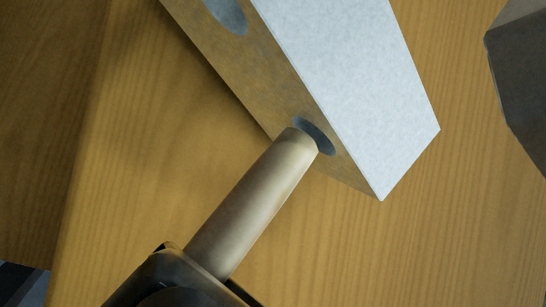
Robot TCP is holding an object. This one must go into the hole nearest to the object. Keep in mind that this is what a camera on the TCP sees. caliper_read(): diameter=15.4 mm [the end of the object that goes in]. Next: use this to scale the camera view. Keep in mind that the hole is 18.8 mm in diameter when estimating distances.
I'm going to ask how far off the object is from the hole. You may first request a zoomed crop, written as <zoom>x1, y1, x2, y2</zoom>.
<zoom>170, 87, 390, 307</zoom>
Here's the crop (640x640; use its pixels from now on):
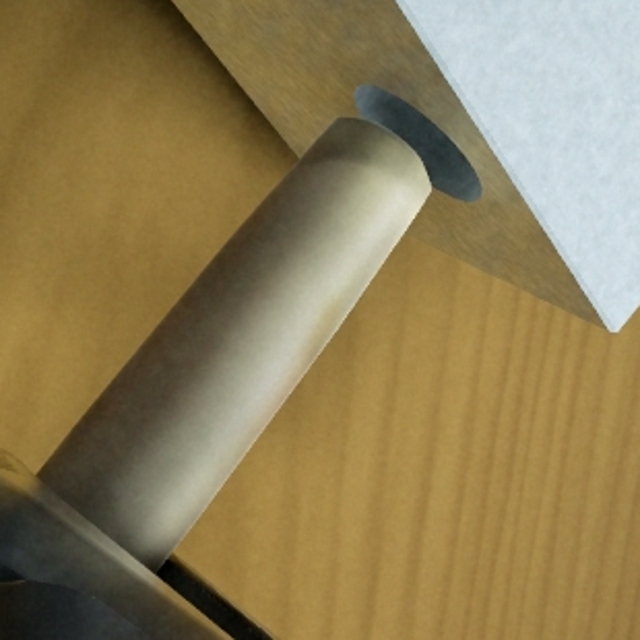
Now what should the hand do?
Tilt the object's rear end 4 degrees left, pivoting on its leading end. Shift the object 2 mm right. Then slide it straight in.
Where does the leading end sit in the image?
(392, 143)
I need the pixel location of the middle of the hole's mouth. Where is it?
(416, 144)
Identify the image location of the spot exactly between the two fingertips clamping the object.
(52, 546)
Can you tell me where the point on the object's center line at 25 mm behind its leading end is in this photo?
(256, 317)
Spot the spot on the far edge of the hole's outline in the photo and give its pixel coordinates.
(399, 161)
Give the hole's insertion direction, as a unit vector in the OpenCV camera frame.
[0.67, -0.72, 0.20]
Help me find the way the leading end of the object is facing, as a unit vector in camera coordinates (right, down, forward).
[0.61, -0.76, 0.21]
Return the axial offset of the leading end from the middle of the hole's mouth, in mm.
2
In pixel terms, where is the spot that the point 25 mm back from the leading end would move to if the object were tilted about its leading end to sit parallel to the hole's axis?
(242, 306)
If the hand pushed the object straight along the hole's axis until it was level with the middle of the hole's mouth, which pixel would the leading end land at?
(402, 132)
